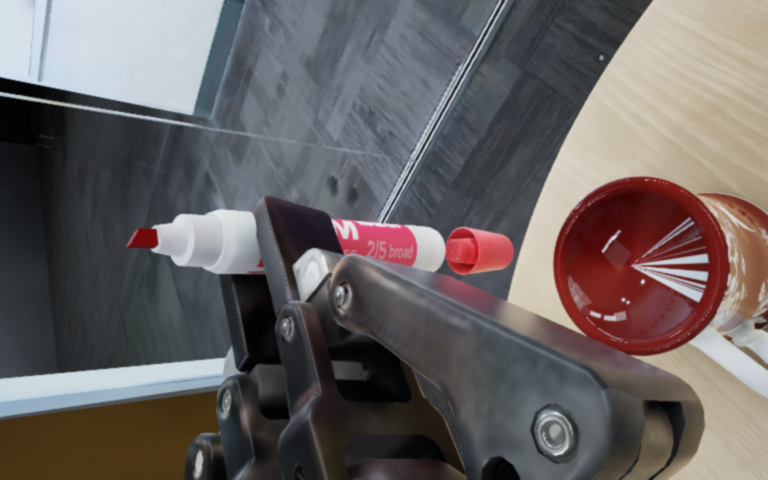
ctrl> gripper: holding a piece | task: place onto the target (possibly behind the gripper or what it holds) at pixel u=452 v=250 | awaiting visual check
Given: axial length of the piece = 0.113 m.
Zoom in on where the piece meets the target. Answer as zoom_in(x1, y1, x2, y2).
zoom_in(300, 180, 460, 340)
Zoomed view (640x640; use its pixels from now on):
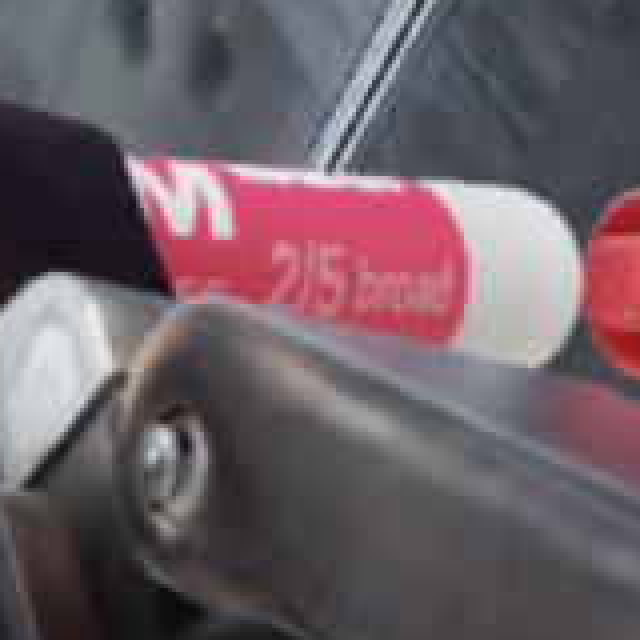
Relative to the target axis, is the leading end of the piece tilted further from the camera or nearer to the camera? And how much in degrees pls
11° further
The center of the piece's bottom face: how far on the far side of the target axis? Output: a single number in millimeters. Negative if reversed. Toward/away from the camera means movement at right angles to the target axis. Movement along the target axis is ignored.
+3.4
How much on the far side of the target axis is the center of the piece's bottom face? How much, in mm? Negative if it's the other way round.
+3.4
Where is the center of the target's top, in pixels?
(608, 282)
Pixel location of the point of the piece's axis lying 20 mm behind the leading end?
(372, 277)
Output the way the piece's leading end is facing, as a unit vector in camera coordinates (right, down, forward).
[0.66, 0.04, 0.75]
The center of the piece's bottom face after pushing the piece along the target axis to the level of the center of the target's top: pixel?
(583, 285)
